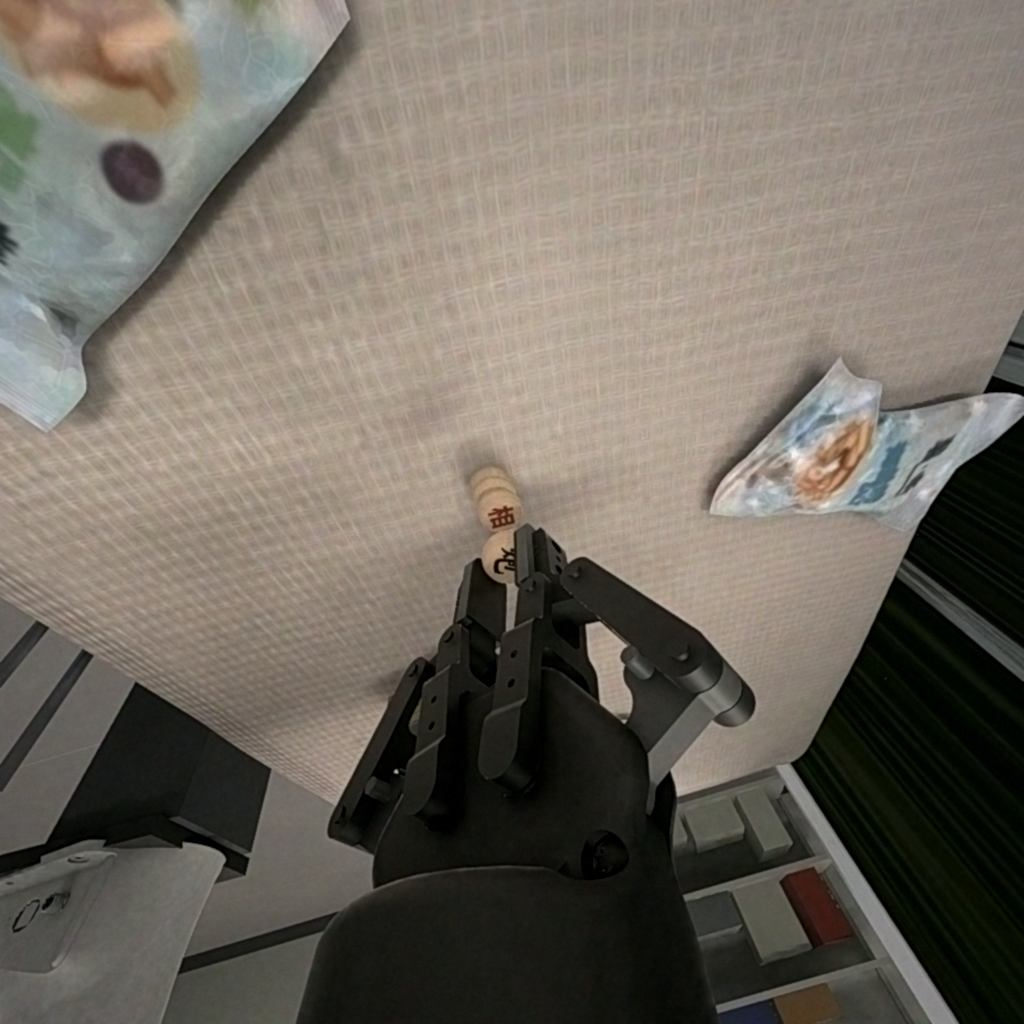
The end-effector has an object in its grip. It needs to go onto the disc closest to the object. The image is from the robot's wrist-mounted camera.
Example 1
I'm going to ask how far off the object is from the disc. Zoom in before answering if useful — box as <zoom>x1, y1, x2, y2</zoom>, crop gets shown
<zoom>410, 440, 580, 610</zoom>
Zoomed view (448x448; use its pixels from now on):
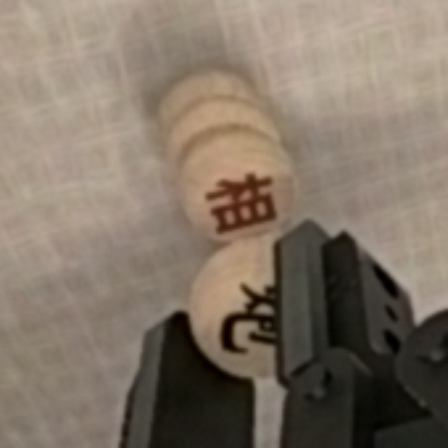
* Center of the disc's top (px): (242, 201)
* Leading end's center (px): (263, 291)
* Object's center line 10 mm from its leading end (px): (259, 323)
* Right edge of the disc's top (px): (297, 187)
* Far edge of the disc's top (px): (252, 243)
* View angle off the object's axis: 33°
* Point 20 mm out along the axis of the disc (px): (258, 265)
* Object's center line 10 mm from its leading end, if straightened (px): (273, 331)
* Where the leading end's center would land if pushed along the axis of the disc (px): (234, 175)
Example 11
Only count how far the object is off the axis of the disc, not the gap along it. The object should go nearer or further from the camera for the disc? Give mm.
Further, 7 mm.
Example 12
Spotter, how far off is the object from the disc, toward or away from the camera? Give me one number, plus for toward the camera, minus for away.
+7 mm
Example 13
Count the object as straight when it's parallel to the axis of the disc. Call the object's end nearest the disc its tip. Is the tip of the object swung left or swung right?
It's swung right.
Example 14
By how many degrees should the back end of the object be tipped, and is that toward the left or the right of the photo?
12°, toward the right.
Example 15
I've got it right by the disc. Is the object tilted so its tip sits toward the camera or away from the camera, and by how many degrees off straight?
Tip away from the camera, 13°
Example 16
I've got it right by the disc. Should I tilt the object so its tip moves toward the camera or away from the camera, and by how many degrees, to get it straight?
Tip toward the camera, 13°
